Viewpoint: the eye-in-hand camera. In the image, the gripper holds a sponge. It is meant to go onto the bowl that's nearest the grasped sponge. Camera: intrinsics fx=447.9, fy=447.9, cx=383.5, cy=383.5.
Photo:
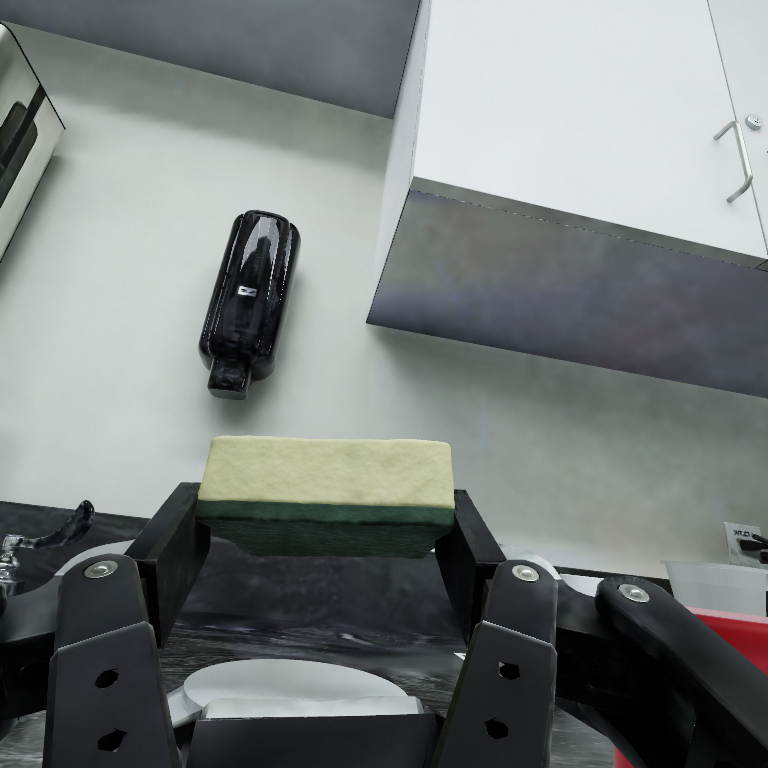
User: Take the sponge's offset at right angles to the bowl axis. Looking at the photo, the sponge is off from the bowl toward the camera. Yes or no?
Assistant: No
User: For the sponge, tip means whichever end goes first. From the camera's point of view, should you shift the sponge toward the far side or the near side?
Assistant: The near side
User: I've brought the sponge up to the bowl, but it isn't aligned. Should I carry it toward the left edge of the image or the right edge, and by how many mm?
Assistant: The left edge, 2.6 mm
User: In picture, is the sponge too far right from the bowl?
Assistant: Yes
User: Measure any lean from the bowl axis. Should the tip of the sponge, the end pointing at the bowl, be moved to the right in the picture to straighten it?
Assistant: No
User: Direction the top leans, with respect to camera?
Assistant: Away from the camera.
